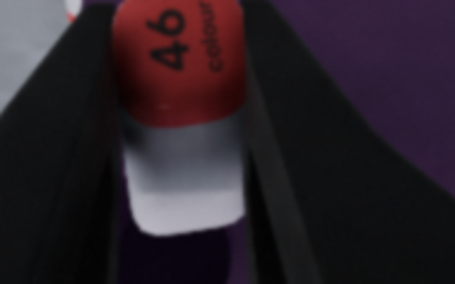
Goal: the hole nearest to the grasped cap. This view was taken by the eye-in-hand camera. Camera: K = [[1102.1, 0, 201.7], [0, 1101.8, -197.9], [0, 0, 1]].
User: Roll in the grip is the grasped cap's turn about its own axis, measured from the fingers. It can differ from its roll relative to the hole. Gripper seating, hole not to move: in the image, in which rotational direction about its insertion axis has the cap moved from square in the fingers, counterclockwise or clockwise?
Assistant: Counterclockwise
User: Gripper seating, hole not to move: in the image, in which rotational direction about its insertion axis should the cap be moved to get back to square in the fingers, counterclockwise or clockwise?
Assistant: Clockwise
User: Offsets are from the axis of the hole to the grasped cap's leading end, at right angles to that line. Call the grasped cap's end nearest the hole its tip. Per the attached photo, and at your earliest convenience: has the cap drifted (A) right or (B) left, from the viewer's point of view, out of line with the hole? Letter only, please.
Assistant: A
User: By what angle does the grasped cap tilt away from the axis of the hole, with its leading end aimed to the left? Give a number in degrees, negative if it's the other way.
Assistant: -1
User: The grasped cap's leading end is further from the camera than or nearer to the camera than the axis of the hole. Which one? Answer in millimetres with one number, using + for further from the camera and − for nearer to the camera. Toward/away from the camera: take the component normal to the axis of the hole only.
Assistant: +2.5
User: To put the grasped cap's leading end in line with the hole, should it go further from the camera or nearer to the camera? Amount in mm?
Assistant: 2.5 mm nearer
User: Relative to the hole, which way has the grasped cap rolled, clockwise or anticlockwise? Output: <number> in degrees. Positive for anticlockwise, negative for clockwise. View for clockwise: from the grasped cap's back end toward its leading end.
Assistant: +13
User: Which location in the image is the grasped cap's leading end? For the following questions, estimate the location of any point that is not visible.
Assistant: [186, 171]
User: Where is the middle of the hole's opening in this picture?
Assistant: [170, 228]
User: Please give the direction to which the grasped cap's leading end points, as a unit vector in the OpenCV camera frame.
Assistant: [0.00, 0.60, 0.80]
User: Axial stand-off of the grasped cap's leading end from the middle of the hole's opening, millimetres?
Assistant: 14.1 mm
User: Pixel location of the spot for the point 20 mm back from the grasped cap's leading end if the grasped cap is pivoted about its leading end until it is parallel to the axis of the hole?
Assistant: [185, 107]
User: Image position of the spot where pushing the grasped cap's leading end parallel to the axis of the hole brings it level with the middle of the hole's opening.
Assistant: [186, 208]
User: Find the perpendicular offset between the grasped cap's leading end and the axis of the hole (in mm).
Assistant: 3.3
